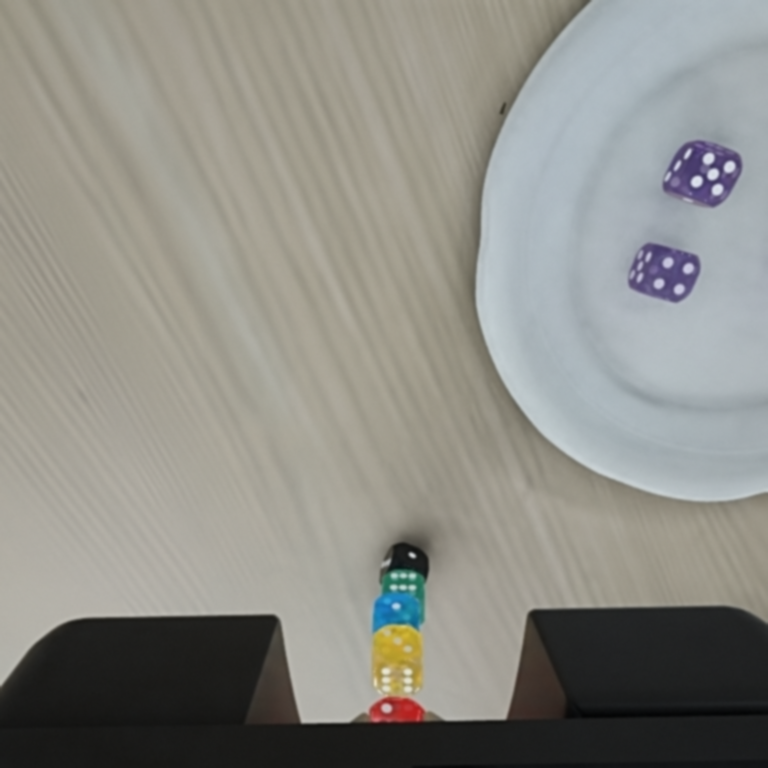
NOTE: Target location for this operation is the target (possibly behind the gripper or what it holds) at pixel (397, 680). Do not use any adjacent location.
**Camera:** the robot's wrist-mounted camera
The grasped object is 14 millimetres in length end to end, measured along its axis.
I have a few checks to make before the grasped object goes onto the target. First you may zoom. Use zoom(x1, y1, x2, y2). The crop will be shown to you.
zoom(320, 628, 460, 768)
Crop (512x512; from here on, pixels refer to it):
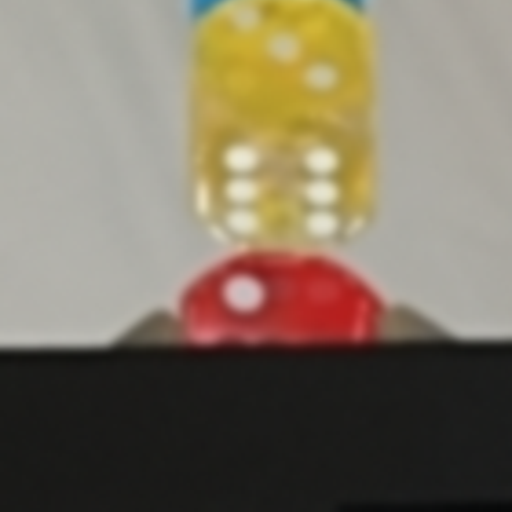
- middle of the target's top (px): [282, 192]
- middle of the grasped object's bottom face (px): [277, 318]

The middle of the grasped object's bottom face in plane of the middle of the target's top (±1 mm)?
no
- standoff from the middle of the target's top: 10.2 mm
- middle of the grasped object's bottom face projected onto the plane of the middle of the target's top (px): [280, 199]

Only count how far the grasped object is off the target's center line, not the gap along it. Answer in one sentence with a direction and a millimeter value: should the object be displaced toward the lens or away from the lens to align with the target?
It should be displaced 0.7 mm toward the lens.
